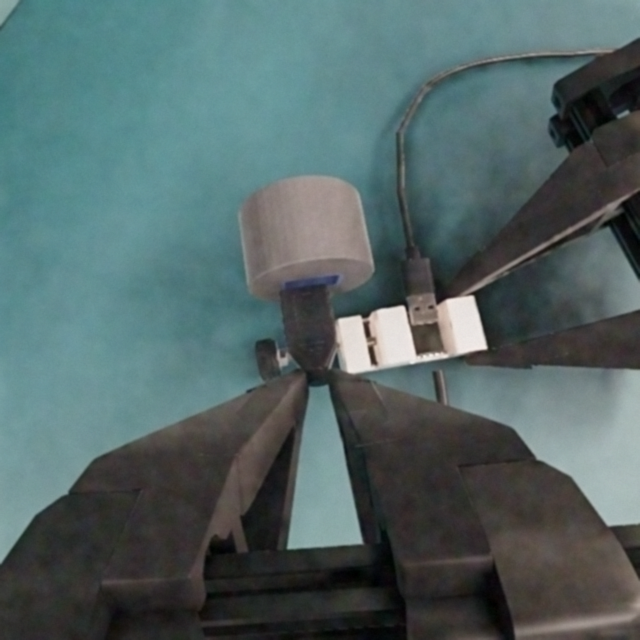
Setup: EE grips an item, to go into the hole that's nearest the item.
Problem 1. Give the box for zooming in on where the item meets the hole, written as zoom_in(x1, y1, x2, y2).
zoom_in(200, 250, 390, 440)
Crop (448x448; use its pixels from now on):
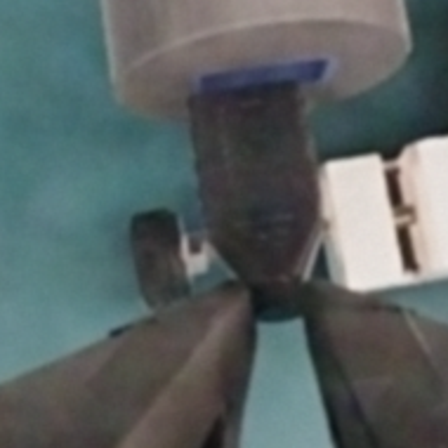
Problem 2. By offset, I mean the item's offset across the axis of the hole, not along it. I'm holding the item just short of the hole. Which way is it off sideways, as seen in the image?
Left.
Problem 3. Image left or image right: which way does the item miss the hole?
Image left
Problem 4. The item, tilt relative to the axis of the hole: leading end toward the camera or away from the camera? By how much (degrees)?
away, 11°
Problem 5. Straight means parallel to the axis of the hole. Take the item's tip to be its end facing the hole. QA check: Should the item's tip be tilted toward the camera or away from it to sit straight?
The tip should be tilted 11° toward the camera.
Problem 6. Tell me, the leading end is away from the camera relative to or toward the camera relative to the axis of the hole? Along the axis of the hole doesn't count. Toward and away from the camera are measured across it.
away
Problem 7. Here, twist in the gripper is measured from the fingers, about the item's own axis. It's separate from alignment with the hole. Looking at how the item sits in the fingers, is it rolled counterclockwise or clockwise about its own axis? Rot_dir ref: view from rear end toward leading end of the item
clockwise
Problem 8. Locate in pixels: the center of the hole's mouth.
(264, 78)
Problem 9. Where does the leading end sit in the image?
(243, 98)
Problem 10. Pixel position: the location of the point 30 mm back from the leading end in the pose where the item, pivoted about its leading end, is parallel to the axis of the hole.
(274, 292)
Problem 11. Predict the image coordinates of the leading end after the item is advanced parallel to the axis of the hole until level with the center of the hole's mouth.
(241, 89)
